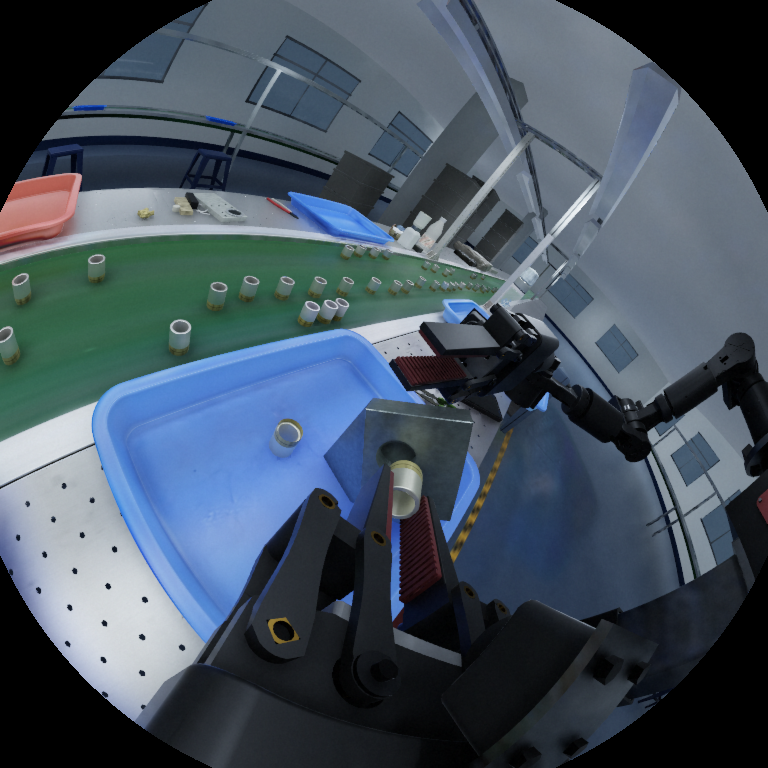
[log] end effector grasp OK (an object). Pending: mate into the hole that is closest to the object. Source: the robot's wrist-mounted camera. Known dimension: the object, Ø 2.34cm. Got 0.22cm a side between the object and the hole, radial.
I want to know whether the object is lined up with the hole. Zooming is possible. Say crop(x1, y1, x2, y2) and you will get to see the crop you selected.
crop(360, 420, 460, 520)
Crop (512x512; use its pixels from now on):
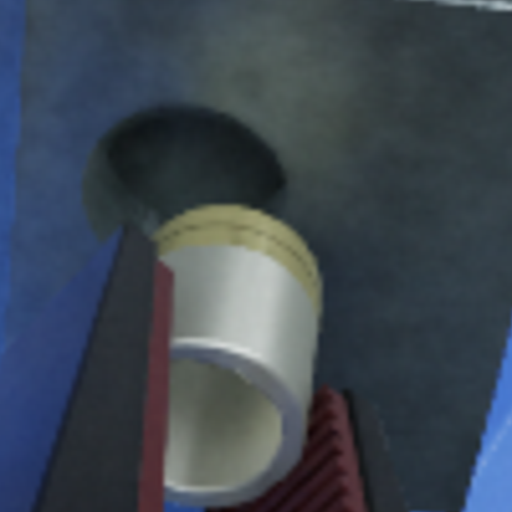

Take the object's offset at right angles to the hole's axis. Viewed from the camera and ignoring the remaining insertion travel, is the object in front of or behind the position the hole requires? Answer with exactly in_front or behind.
behind

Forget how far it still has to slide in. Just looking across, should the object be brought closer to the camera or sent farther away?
closer

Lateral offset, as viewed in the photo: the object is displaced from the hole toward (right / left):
Right

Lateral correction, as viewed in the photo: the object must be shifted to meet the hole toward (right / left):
Left

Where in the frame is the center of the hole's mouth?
(184, 198)

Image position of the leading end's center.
(227, 285)

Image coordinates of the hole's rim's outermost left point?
(82, 175)

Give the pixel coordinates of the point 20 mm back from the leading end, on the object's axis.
(208, 376)

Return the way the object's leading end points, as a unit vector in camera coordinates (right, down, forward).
[0.17, -0.24, 0.96]

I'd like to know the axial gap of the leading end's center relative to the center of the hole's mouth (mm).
15.9

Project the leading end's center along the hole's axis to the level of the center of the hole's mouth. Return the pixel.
(239, 224)

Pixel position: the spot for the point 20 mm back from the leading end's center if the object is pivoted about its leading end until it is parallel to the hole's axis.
(210, 376)

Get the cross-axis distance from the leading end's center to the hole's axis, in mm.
8.2
